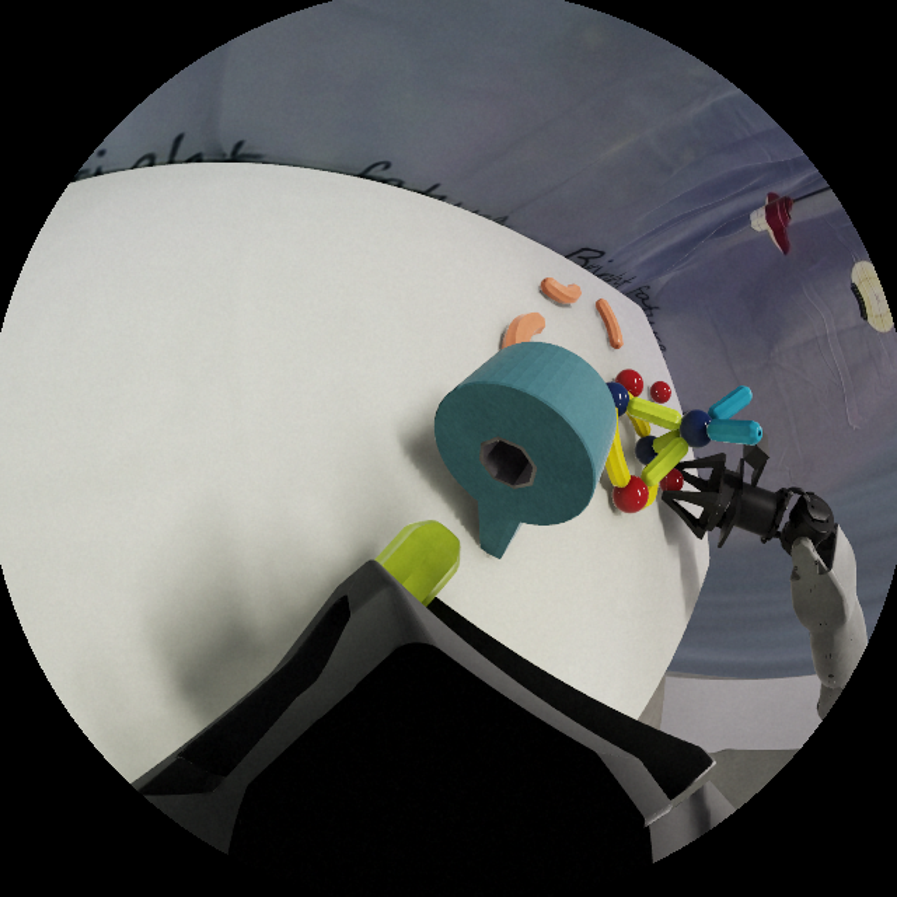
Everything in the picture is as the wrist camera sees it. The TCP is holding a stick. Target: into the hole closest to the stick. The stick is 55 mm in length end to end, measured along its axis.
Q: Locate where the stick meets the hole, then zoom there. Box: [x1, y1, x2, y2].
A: [290, 320, 580, 610]
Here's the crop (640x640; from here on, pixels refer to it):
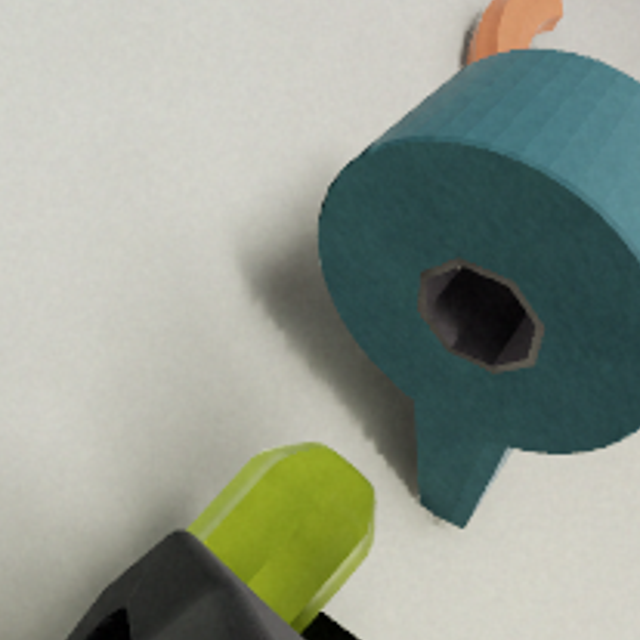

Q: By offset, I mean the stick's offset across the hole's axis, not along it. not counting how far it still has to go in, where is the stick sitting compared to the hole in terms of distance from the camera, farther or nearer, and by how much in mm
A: nearer, 5 mm

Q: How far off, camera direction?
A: 5 mm too close to the camera.

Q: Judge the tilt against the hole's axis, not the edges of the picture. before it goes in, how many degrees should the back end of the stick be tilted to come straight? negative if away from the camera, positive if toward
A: +14.6°

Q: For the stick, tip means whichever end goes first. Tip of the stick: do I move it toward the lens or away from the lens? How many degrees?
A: Away from the lens, 14.6°

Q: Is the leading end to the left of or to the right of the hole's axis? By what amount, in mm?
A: 2 mm left
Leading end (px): (344, 466)
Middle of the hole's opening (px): (478, 319)
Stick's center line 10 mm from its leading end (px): (294, 525)
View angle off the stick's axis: 80.7 degrees
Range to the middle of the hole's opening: 11.6 cm
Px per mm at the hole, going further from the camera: 3.9
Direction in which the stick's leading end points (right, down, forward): [0.64, -0.69, 0.35]
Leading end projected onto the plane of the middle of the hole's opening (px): (477, 295)
